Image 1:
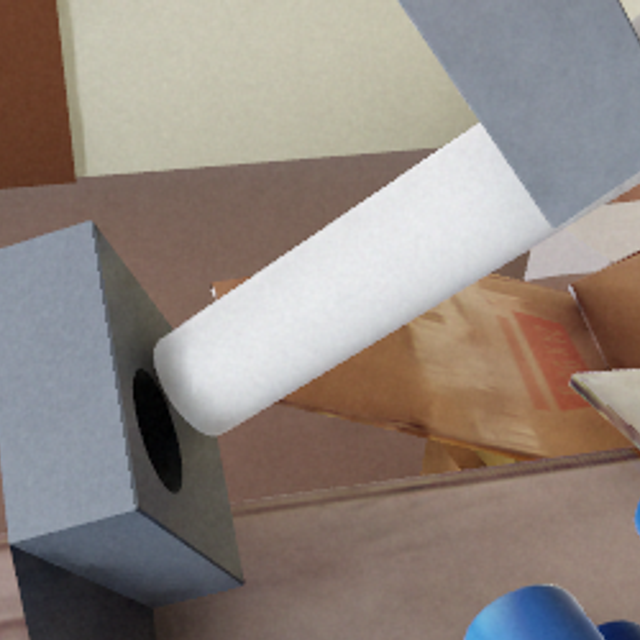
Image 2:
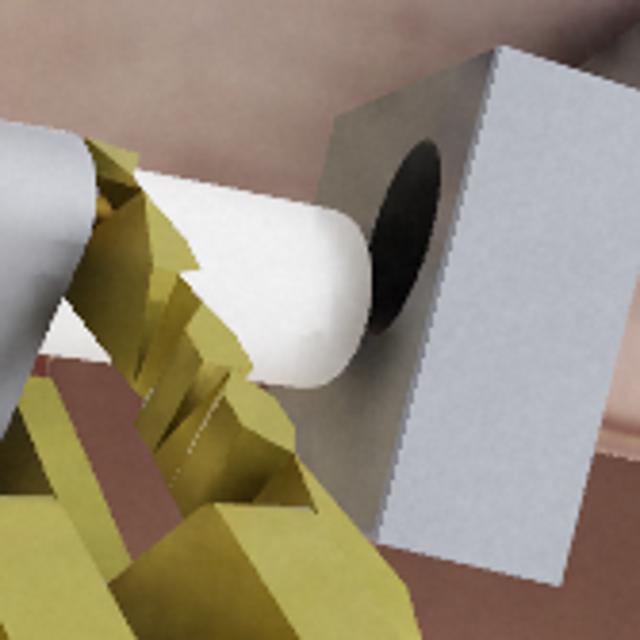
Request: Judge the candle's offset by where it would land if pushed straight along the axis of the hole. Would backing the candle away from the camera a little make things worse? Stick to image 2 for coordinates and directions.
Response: Yes
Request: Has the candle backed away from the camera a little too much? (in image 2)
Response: Yes
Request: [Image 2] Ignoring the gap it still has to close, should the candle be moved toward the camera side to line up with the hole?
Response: Yes
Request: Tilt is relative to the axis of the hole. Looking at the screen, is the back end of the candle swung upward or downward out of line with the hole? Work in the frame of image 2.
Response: downward
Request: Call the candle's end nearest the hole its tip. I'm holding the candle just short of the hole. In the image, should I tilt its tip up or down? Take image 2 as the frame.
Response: Down
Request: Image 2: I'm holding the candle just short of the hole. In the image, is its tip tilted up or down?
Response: Up
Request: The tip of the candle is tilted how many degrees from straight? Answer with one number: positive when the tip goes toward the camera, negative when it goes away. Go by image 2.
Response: -20°
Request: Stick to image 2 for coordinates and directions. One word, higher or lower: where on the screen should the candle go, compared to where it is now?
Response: higher
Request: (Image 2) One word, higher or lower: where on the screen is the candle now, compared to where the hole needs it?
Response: lower
